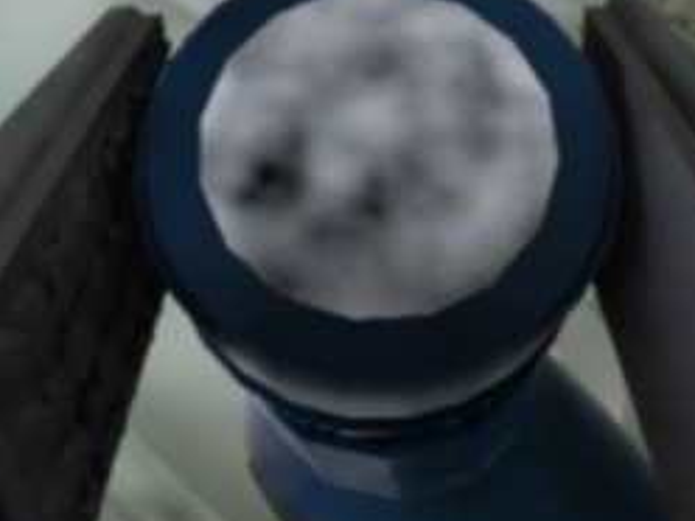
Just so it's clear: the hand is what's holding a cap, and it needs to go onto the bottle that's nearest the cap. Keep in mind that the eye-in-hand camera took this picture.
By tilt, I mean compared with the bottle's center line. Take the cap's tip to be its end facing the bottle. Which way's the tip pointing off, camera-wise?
Away from the camera.

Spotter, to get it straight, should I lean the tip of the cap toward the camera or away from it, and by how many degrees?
Toward the camera, 14°

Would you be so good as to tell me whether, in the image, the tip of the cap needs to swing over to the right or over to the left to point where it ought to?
It needs to swing 3° over to the right.

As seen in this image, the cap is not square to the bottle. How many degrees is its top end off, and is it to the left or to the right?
3 degrees, to the right

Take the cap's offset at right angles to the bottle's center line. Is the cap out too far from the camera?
Yes

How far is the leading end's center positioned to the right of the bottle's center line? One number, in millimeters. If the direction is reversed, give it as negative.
1

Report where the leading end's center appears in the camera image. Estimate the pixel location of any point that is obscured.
(378, 233)

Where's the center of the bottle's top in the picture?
(386, 301)

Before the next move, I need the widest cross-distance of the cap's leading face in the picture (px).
401 px

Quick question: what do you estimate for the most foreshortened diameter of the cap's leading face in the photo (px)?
381 px

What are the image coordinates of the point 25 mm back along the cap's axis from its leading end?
(377, 140)

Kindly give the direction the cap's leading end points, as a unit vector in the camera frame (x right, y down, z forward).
[0.02, 0.46, 0.89]

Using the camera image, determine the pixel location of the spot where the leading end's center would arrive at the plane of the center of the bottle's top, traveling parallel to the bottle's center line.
(386, 275)
